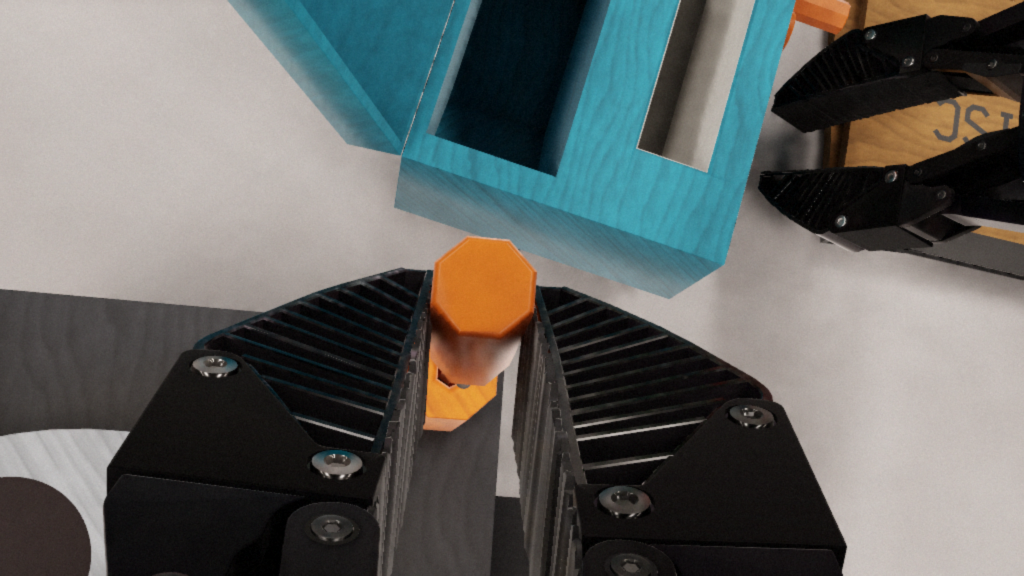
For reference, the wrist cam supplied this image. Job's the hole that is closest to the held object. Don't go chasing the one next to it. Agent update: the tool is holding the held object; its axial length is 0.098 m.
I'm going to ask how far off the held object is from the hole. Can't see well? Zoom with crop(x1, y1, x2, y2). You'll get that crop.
crop(380, 330, 500, 450)
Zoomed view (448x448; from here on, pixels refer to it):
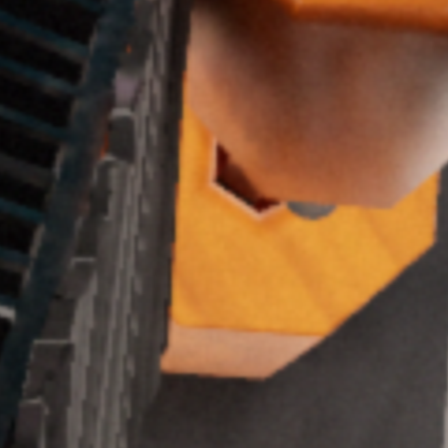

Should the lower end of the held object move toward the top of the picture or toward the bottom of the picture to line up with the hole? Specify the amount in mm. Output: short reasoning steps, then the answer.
Lower end at (311, 193), hole at (265, 155)
Gap along the axis ≈ 17.8 mm
Pushed straight in, it lands at (284, 221)
Its miss has a component of 65.8 px toward the bottom of the picture
Scale that way ≈ 15.94 px/mm
Offset = 65.8 / 15.94 = 4.1 mm
Answer: 4.1 mm up

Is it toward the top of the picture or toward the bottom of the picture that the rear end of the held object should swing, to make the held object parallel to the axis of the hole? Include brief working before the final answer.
Lower end at (311, 193)
50 mm back along its center line: (341, 54)
If it were straight, that would be at (414, 86)
The difference has a component of 31.1 px toward the top of the picture
At about 21.14 px/mm, that's 31.1 / 21.14 = 1.5 mm
Its rear end leans asin(1.5 / 50) = 2° that way, so its lower end points toward the bottom of the picture
Answer: down

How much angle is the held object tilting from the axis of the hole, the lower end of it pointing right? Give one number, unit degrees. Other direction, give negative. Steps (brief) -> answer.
Lower end at (311, 193)
50 mm back along its center line: (341, 54)
If it were straight, that would be at (414, 86)
The difference has a component of 72.4 px left
At about 21.17 px/mm, that's 72.4 / 21.17 = 3.4 mm
Its rear end leans asin(3.4 / 50) = 4° that way, so its lower end points right
Answer: 4

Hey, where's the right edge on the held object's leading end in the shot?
(342, 193)

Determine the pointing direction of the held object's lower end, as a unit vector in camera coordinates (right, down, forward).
[-0.07, 0.21, 0.97]

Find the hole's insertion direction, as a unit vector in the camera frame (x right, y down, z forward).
[-0.14, 0.18, 0.97]

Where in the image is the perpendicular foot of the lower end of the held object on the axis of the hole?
(291, 122)
